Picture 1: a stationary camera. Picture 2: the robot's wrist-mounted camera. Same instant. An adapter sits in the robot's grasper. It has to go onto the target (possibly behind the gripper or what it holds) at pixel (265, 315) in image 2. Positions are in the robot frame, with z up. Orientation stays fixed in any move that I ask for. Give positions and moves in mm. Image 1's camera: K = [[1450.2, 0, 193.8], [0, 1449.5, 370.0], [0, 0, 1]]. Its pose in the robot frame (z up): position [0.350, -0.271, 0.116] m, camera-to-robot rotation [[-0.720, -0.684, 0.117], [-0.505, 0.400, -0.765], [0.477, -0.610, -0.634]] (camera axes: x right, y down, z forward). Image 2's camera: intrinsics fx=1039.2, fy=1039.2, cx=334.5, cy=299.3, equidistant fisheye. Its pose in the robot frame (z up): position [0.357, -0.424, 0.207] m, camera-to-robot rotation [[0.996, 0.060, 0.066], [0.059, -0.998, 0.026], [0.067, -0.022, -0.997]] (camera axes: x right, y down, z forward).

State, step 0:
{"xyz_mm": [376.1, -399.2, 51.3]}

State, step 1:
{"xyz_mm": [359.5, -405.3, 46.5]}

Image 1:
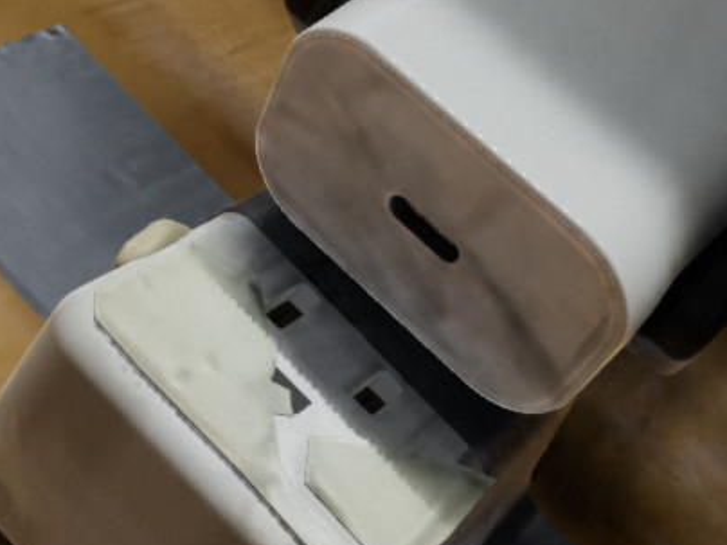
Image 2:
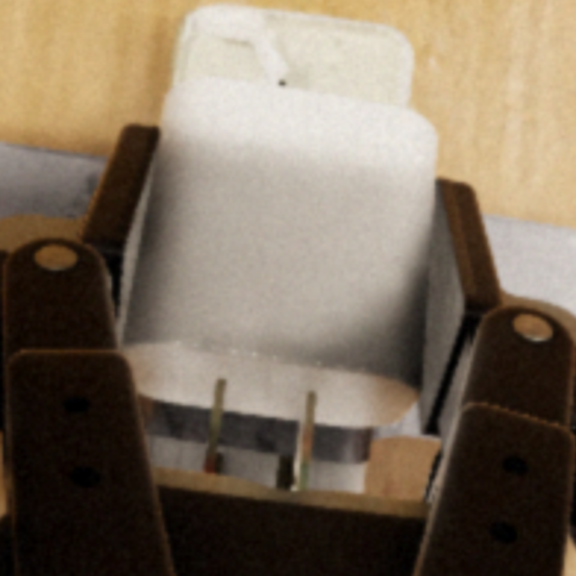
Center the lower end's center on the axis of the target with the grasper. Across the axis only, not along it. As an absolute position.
[358.8, -409.1, 46.5]
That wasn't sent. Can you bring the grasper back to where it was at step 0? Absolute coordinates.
[376.1, -399.2, 51.3]
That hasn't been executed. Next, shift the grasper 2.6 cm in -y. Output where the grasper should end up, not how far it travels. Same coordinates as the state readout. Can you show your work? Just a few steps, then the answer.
Now at [359.5, -405.3, 46.5]
Move by [0.0, -26.0, 0.0]
x: 359.5 + 0.0 = 359.5
y: -405.3 - 26.0 = -431.3
z: 46.5 + 0.0 = 46.5
Final answer: [359.5, -431.3, 46.5]
